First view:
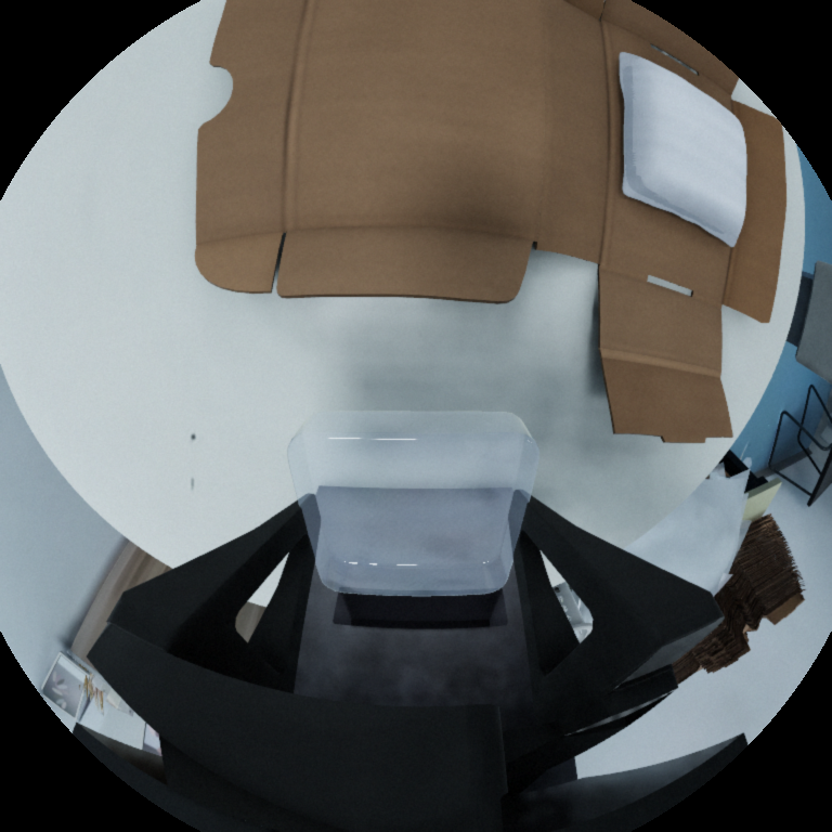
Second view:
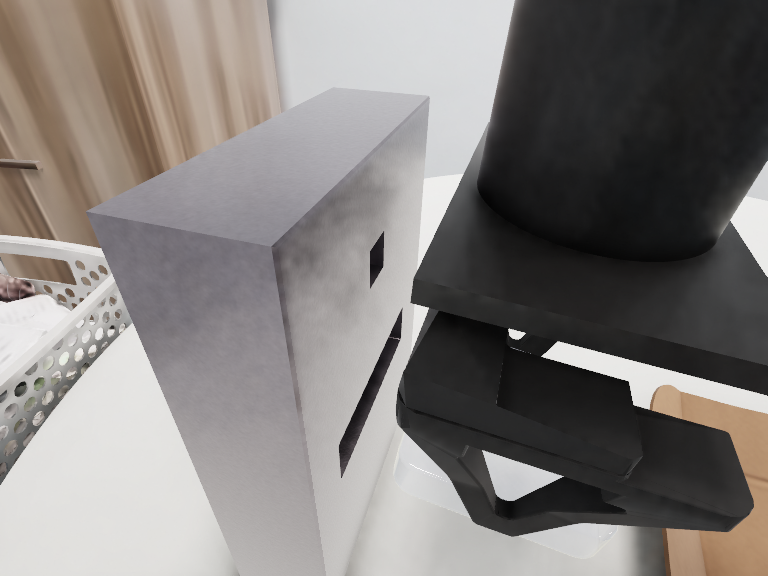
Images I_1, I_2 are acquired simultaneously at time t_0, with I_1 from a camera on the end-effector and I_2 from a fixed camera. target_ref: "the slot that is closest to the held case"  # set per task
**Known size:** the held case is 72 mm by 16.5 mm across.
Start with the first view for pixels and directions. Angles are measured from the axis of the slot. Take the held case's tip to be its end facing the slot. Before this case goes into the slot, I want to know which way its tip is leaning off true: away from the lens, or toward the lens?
Toward the lens
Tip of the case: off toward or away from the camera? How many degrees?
Toward, 6°
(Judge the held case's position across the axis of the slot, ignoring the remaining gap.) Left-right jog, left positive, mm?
-3 mm
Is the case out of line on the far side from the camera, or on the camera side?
On the far side from the camera, 6 mm.
